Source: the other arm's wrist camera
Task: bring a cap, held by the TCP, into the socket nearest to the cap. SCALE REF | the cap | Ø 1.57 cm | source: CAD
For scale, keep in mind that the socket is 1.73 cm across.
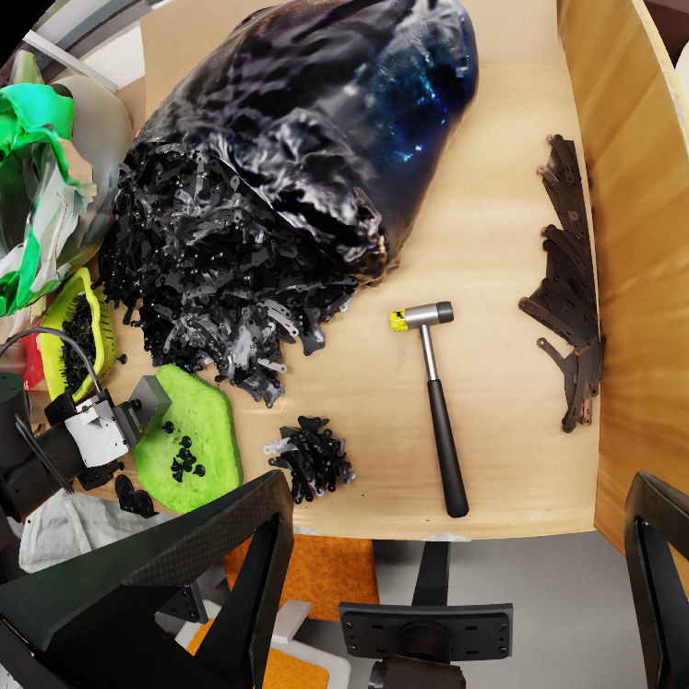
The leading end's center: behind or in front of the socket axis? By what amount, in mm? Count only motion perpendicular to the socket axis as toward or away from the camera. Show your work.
Leading end at x=135, y=405, socket at x=137, y=405
Gap along the axis ≈ 4.6 mm
Pushed straight in, it lands at x=137, y=405
Its miss has a component of 0.1 px away from the viewer
Scale that way ≈ 0.47 px/mm
Offset = 0.1 / 0.47 = 0.2 mm
=> Behind, 0.2 mm
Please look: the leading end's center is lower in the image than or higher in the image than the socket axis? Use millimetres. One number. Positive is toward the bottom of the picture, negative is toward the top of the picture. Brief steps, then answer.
Leading end at x=135, y=405, socket at x=137, y=405
Gap along the axis ≈ 4.6 mm
Pushed straight in, it lands at x=137, y=405
Its miss has a component of 0.1 px toward the bottom of the picture
Scale that way ≈ 0.81 px/mm
Offset = 0.1 / 0.81 = 0.1 mm
=> 0.1
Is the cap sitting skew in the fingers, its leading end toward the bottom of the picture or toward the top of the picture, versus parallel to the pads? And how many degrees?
Hard to tell from this view: somewhere between 12° up and 39° down. A closer look or another angle would help.
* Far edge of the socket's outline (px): x=133, y=405
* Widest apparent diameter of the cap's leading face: 13 px
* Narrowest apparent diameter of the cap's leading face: 9 px
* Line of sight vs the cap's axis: 39°
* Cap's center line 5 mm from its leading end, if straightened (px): x=132, y=406
